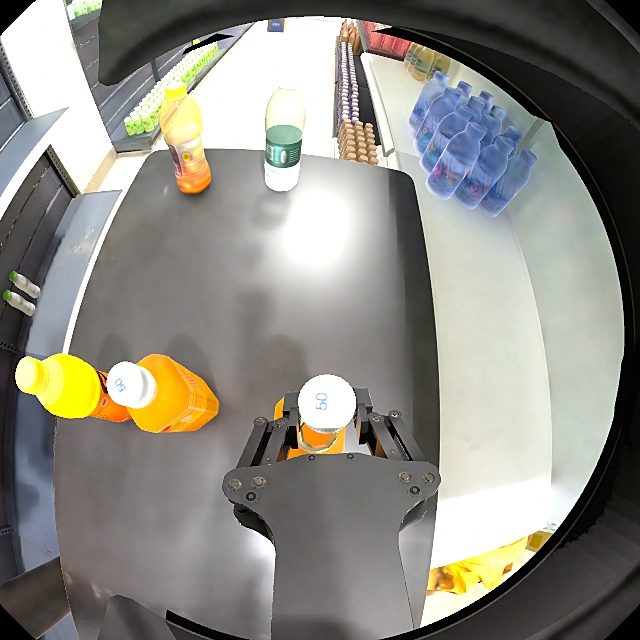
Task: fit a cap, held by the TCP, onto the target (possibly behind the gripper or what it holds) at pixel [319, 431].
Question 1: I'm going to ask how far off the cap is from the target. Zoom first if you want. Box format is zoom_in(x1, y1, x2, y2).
zoom_in(260, 320, 420, 480)
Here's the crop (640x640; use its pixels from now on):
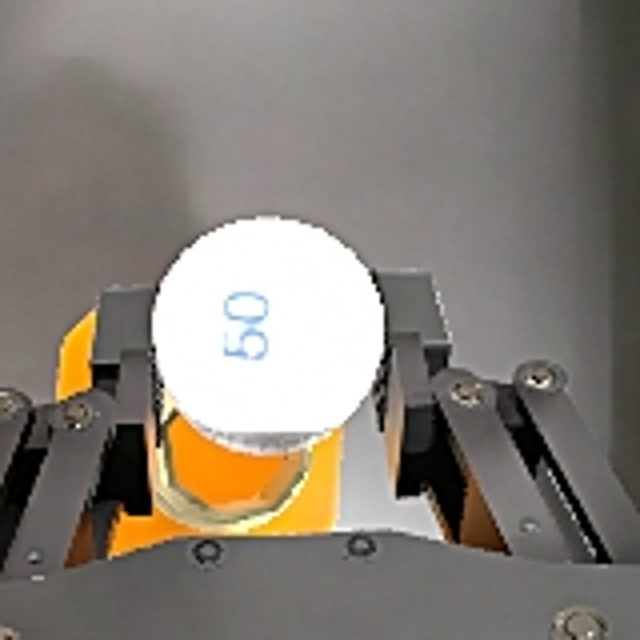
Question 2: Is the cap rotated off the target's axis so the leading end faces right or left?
Right
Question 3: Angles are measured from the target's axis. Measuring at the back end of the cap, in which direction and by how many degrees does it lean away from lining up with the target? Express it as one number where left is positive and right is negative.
+8.7°
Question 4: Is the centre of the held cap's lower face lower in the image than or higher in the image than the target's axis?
Higher
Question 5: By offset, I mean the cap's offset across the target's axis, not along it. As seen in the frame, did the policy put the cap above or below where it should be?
Above
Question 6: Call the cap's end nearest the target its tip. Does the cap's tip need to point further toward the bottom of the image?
No
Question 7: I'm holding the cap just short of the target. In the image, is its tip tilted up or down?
Down
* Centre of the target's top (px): (237, 445)
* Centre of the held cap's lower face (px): (266, 350)
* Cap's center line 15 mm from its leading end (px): (267, 334)
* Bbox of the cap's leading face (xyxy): [160, 248, 372, 455]
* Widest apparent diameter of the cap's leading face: 212 px
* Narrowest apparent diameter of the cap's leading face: 205 px
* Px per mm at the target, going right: 5.9
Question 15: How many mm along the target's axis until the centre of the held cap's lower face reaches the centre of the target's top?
Hard to tell when looking along the axis: probably 15 to 36 mm. A look from the side would help.
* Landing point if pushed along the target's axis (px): (246, 356)
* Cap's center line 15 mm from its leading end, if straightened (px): (284, 344)
